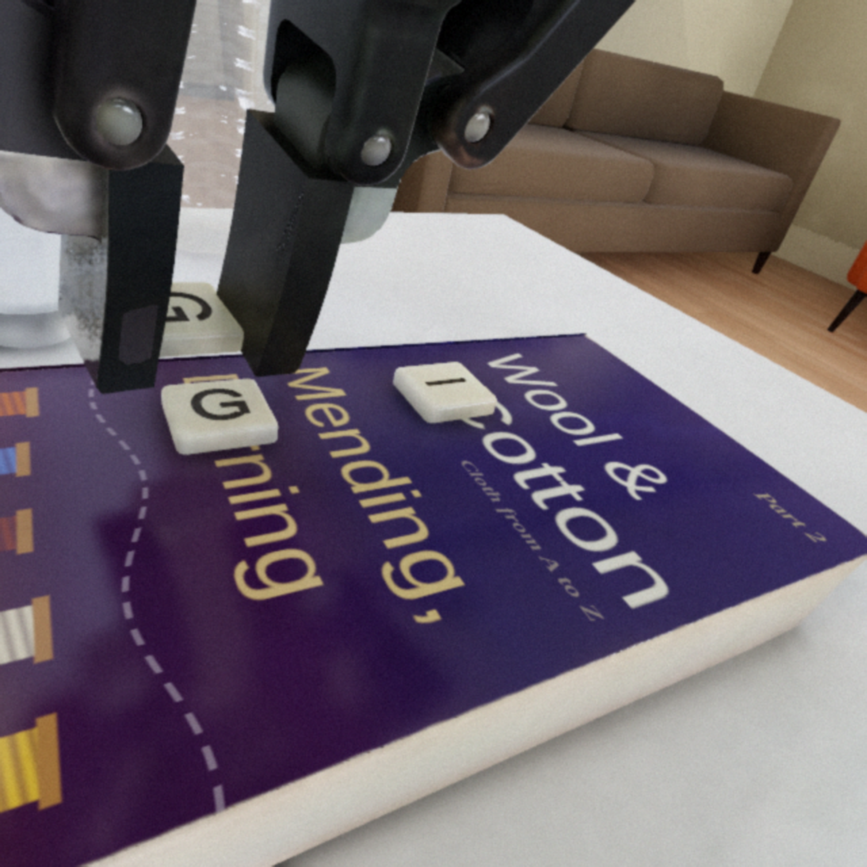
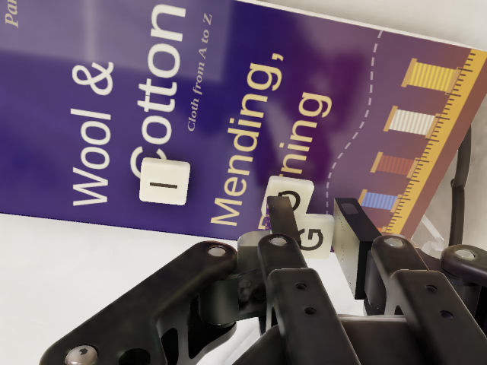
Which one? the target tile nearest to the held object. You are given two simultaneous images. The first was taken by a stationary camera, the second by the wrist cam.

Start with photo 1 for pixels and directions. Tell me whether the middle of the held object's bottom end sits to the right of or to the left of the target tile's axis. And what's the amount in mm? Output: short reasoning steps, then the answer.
Leading end at (176, 326), target tile at (219, 404)
Gap along the axis ≈ 15.2 mm
Pushed straight on, it lands at (179, 395)
Its miss has a component of 40.0 px to the left
Scale that way ≈ 5.33 px/mm
Offset = 40.0 / 5.33 = 7.5 mm
So: 7.5 mm left
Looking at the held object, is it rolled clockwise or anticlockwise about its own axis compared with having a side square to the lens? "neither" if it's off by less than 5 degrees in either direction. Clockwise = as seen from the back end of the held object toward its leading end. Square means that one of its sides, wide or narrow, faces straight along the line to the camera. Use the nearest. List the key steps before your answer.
Across its leading end, its midline runs from (120, 329) to (226, 324)
Square to the camera, that would run from (118, 318) to (229, 334)
So it's rolled about 20° anticlockwise
So: anticlockwise
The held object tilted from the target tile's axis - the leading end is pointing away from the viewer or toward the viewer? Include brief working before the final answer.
Leading end at (176, 326)
10 mm back along its center line: (180, 278)
If it were straight, that would be at (174, 275)
The difference has a component of 1.9 px toward the viewer
At about 2.18 px/mm, that's 1.9 / 2.18 = 0.9 mm
Its back end leans asin(0.9 / 10) = 5° that way, so its leading end points away from the viewer
So: away
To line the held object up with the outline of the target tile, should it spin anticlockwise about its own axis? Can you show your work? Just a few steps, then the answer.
Across its leading end, its midline runs from (120, 329) to (226, 324)
Matched to the target tile, that would run from (119, 324) to (228, 328)
So it's rolled about 8° anticlockwise
So: no
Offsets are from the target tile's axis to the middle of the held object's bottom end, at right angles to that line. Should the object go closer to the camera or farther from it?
Closer
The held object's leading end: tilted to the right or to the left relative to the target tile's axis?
left
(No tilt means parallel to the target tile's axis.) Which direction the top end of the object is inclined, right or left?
It is inclined to the right.
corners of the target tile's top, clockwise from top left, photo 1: (159, 383), (254, 375), (281, 425), (176, 437)
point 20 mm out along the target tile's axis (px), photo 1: (219, 312)
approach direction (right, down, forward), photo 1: [-0.19, 0.82, 0.55]
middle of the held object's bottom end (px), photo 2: (307, 234)
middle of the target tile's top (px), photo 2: (288, 201)
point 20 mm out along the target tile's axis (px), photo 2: (296, 230)
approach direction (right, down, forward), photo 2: [-0.07, -0.53, 0.85]
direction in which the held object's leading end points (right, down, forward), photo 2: [0.00, -0.42, 0.91]
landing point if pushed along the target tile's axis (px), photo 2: (300, 212)
